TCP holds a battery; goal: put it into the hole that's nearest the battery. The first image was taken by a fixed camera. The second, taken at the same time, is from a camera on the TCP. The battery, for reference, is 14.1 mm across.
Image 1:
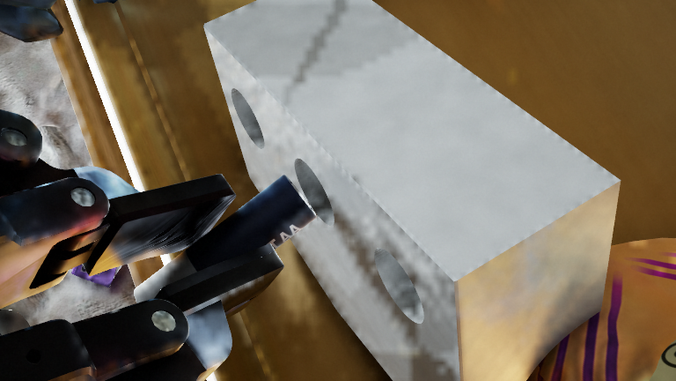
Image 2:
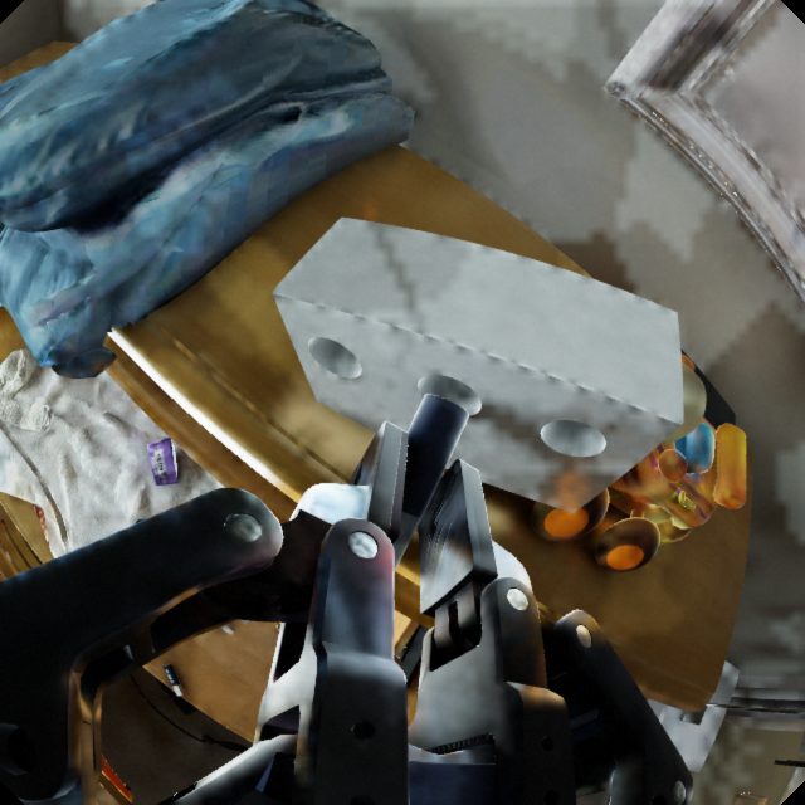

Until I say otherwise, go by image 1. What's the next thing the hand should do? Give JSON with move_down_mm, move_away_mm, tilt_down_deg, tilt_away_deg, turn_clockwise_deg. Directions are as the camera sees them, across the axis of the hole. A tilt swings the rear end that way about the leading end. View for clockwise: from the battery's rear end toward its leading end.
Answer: {"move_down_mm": 0.9, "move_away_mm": 2.1, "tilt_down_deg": -9, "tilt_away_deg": -16, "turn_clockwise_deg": 0}
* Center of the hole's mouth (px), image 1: (313, 192)
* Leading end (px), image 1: (301, 194)
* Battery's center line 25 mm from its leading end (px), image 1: (225, 253)
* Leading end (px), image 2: (447, 404)
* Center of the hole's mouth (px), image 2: (449, 396)
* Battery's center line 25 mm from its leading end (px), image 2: (410, 483)
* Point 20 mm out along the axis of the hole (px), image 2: (423, 454)
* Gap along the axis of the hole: 0.4 cm
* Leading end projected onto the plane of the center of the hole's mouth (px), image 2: (452, 393)
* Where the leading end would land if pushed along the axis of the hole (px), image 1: (314, 188)
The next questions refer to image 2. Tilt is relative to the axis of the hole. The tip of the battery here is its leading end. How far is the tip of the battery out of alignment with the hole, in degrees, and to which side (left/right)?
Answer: 1.6 degrees, right
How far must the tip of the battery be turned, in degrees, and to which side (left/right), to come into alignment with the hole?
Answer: 1.6 degrees, left
